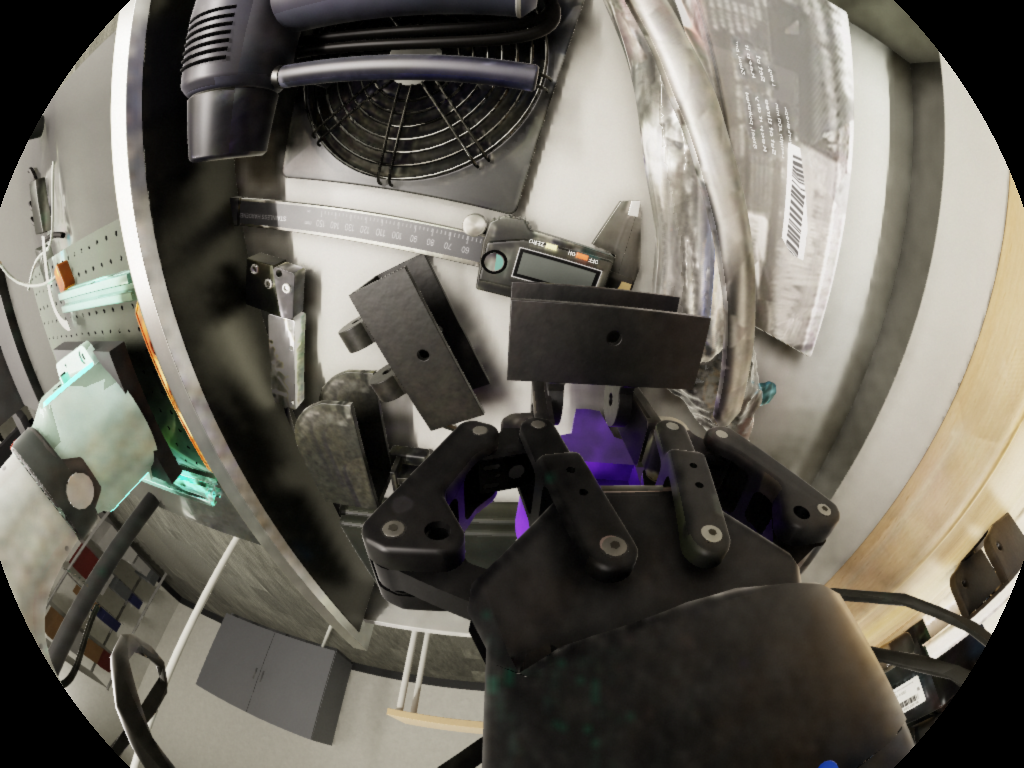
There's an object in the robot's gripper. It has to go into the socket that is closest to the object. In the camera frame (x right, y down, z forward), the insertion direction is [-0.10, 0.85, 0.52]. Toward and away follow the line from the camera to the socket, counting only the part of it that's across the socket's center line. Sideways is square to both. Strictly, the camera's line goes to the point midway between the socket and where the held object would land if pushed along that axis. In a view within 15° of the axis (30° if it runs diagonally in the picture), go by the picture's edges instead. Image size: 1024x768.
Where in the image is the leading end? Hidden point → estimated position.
(581, 421)
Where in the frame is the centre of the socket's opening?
(602, 481)
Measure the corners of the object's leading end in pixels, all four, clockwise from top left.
(541, 413), (616, 416), (622, 430), (542, 427)
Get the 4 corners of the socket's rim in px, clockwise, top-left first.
(561, 459), (634, 464), (645, 503), (564, 499)
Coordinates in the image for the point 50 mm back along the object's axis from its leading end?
(598, 314)
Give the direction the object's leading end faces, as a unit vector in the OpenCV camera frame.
[-0.06, 0.89, 0.45]
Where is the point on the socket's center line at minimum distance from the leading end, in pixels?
(615, 444)
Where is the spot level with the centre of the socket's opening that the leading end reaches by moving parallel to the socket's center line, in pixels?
(571, 458)
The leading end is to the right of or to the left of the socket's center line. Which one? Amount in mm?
left, 18 mm
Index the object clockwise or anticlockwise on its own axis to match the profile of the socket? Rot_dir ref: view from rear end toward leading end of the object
clockwise
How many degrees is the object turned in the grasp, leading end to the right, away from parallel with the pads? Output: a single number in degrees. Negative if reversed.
0
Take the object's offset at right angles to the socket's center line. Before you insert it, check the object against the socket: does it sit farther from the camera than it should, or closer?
Farther
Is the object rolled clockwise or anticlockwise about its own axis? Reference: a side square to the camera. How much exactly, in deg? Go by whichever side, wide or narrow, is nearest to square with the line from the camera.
anticlockwise, 14 degrees
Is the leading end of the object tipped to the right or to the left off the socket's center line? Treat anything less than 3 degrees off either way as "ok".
right
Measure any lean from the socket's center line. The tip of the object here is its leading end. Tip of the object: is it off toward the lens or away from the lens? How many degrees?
Toward the lens, 3°
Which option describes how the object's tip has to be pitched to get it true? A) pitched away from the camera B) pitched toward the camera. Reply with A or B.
A
